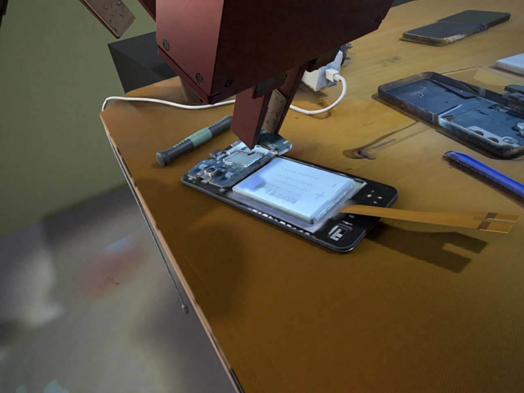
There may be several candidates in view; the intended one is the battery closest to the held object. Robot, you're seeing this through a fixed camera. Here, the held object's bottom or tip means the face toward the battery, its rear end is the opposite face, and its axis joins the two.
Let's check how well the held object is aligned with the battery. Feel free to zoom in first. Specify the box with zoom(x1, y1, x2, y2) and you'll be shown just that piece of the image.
zoom(170, 90, 410, 330)
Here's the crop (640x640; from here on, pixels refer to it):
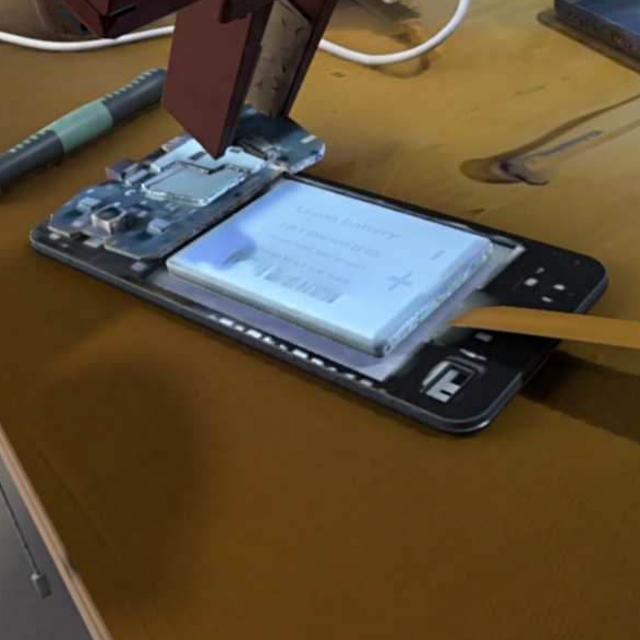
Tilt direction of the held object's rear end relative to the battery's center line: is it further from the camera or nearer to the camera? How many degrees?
nearer, 1 deg
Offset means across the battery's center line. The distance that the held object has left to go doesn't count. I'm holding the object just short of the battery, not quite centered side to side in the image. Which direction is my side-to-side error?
Leftward.
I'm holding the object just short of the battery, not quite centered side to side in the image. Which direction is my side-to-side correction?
Rightward.
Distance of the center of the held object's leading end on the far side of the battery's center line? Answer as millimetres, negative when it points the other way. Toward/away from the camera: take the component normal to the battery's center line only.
17
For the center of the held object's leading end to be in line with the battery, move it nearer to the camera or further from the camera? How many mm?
nearer, 17 mm
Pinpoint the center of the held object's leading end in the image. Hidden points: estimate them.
(255, 135)
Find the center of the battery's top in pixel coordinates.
(323, 250)
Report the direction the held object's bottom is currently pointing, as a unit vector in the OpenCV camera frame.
[0.12, 0.80, 0.58]
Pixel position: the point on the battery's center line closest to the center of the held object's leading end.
(313, 157)
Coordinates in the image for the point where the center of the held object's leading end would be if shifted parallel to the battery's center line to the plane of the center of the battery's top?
(268, 224)
